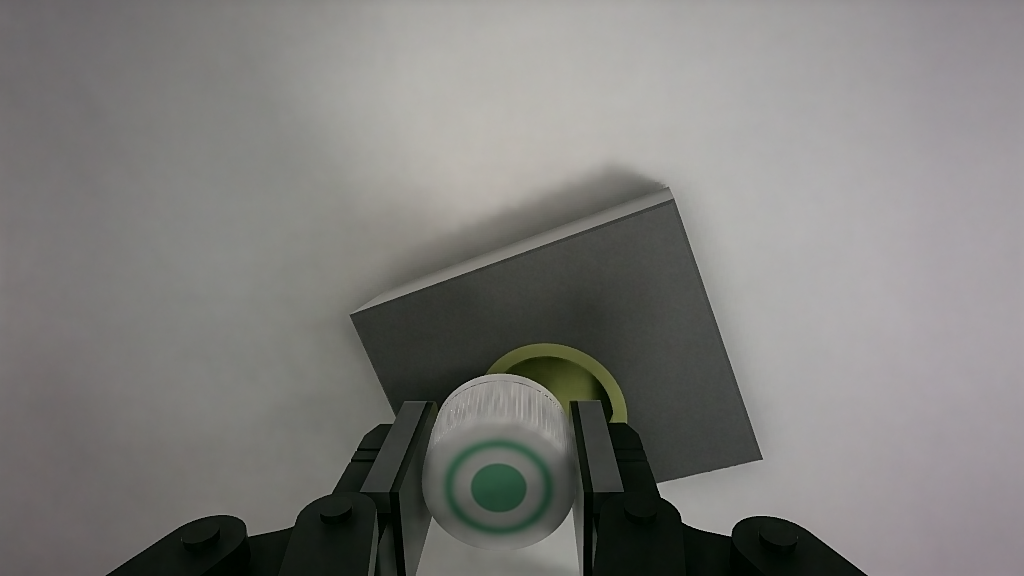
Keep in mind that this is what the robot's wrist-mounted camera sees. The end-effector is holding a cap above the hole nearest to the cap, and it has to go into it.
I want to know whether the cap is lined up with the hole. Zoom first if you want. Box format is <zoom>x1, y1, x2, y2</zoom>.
<zoom>400, 236, 740, 576</zoom>
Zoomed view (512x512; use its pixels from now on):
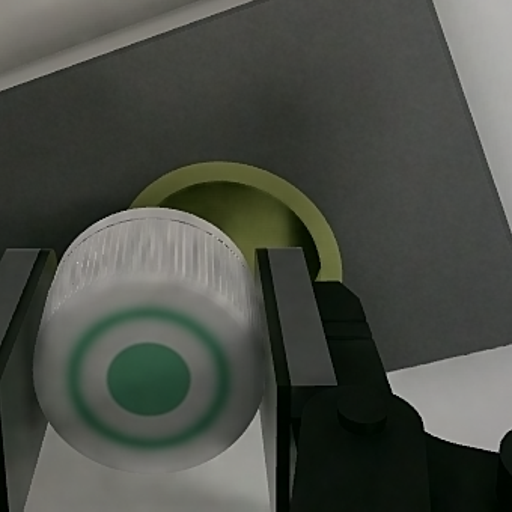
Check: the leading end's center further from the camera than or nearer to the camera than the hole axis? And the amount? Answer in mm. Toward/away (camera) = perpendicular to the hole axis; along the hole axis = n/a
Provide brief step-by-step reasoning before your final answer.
Leading end at (153, 299), hole at (225, 270)
Gap along the axis ≈ 21.7 mm
Pushed straight in, it lands at (181, 237)
Its miss has a component of 14.3 px nearer to the camera
Scale that way ≈ 5.29 px/mm
Offset = 14.3 / 5.29 = 2.7 mm
Answer: nearer, 2.7 mm
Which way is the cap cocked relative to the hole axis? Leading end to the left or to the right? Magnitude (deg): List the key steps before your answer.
Leading end at (153, 299)
10 mm back along its center line: (151, 337)
If it were straight, that would be at (138, 335)
The difference has a component of 13.1 px to the right
At about 7.32 px/mm, that's 13.1 / 7.32 = 1.8 mm
Its back end leans asin(1.8 / 10) = 10° that way, so its leading end points to the left
Answer: left, 10°
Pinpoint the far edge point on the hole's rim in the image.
(195, 347)
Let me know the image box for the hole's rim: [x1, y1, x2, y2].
[133, 181, 321, 355]
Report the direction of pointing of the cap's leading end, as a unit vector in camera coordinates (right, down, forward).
[0.02, -0.29, 0.96]
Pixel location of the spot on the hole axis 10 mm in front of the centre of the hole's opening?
(216, 298)
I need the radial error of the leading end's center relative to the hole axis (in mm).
9.3 mm
